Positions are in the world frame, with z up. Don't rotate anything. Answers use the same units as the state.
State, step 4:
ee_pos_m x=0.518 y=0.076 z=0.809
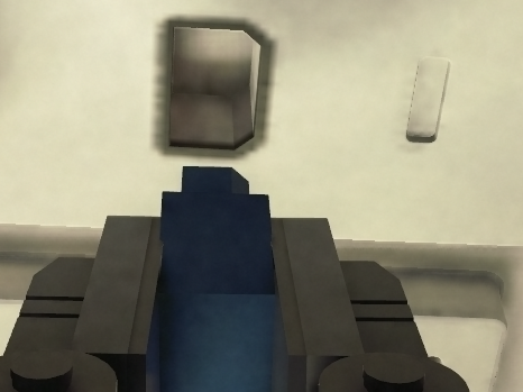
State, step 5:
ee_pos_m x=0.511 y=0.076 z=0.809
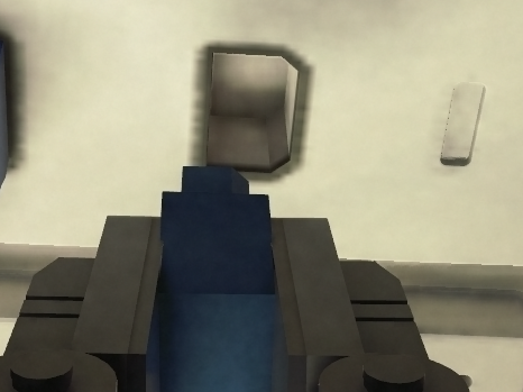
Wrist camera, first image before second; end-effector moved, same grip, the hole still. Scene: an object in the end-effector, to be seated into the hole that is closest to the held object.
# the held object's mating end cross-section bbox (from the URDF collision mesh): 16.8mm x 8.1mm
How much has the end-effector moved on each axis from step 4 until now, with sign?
x=-0.007 y=0.000 z=0.000
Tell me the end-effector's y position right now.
0.076 m
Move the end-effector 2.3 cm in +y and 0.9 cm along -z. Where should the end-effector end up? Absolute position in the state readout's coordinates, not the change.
x=0.511 y=0.099 z=0.800
